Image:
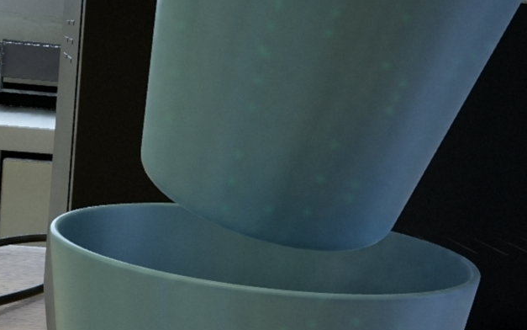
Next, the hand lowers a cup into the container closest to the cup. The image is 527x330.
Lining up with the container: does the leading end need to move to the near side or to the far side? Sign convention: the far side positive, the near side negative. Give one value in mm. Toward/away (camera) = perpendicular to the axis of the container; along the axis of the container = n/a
0.2
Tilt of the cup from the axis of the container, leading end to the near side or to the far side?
far side
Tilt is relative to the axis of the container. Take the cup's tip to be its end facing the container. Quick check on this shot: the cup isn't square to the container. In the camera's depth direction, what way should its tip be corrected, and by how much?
Toward the camera, 13°
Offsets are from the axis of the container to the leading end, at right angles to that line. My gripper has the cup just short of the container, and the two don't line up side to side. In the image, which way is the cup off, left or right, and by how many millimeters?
Left, 0.8 mm
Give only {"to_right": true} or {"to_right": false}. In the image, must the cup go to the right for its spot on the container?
{"to_right": true}
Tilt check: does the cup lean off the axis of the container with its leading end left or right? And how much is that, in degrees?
left, 10°
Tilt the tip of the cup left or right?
Right
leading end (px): [263, 193]
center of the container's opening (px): [261, 241]
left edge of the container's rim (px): [61, 218]
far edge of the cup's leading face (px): [273, 153]
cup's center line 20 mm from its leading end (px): [292, 102]
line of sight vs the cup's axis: 69°
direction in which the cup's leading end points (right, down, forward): [-0.24, 0.87, 0.44]
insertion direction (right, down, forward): [-0.09, 0.97, 0.21]
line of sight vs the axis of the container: 80°
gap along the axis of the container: 10.1 mm
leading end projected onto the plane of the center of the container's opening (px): [257, 241]
